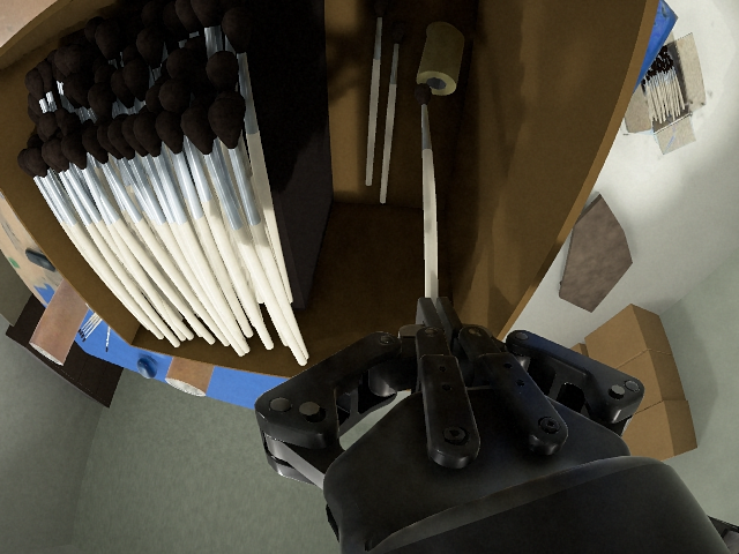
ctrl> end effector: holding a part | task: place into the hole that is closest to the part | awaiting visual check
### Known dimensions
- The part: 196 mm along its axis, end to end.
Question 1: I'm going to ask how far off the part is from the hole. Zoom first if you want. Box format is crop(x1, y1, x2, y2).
crop(360, 30, 480, 150)
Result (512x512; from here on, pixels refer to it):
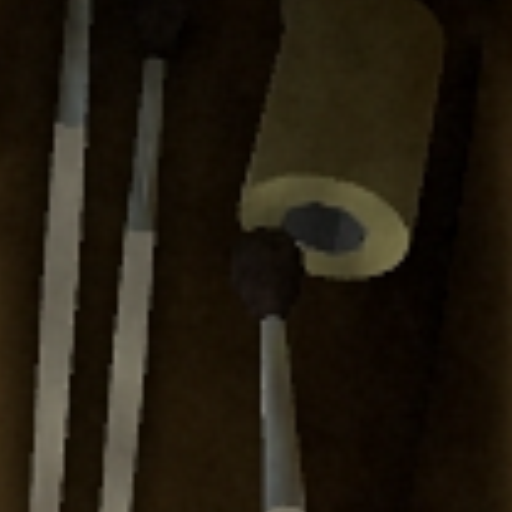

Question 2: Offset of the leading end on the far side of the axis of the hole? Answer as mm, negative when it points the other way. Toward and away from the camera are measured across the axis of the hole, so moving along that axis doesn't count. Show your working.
Leading end at (265, 238), hole at (324, 229)
Gap along the axis ≈ 3.7 mm
Pushed straight in, it lands at (269, 222)
Its miss has a component of 6.3 px to the far side
Scale that way ≈ 3.41 px/mm
Offset = 6.3 / 3.41 = 1.8 mm
=> 1.8

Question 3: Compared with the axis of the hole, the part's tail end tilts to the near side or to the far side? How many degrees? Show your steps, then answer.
If it were straight, the part would be seen about 54° from end-on
It's seen about 45° from end-on
Its tail end leans 54 - 45 = 9° to the near side, so its leading end points to the far side
=> Near side, 9 degrees

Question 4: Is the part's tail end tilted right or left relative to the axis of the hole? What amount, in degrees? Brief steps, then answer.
Leading end at (265, 238)
30 mm back along its center line: (275, 371)
If it were straight, that would be at (230, 383)
The difference has a component of 41.9 px right
At about 6.45 px/mm, that's 41.9 / 6.45 = 6.5 mm
Its tail end leans asin(6.5 / 30) = 13° that way, so its leading end points left
=> Right, 13 degrees

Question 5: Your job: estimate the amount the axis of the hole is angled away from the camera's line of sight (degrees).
53 degrees

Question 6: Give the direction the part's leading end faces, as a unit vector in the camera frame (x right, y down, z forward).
[0.03, -0.98, 0.19]

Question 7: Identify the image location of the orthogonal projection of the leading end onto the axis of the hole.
(320, 245)

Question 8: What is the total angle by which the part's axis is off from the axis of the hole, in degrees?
16 degrees
